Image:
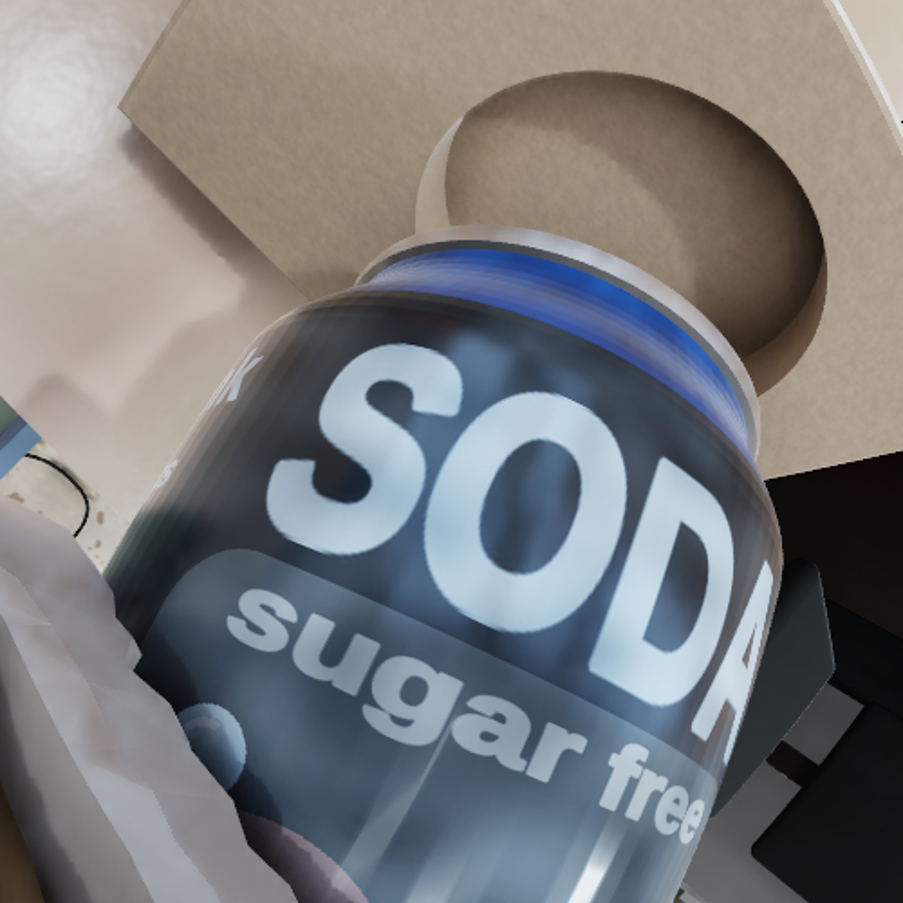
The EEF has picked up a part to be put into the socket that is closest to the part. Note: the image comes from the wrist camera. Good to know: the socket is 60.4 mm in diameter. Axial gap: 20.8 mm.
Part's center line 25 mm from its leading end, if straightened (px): (476, 556)

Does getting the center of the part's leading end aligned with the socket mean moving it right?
Yes

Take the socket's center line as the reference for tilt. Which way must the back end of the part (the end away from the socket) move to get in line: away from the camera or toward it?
Toward it

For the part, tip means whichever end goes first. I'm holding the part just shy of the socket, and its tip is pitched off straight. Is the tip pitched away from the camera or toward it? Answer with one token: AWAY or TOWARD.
TOWARD
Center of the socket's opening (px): (612, 274)

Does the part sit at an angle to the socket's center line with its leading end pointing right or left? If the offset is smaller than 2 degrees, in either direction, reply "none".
none
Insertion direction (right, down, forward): [0.40, -0.72, 0.56]
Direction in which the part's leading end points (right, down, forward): [0.42, -0.79, 0.45]

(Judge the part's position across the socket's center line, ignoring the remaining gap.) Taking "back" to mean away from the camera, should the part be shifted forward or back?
forward

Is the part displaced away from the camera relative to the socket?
Yes
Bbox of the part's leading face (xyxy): [354, 219, 762, 507]
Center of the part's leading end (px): (546, 391)
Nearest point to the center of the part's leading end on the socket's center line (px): (575, 374)
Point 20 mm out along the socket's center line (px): (576, 370)
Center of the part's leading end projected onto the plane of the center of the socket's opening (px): (586, 292)
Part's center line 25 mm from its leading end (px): (468, 565)
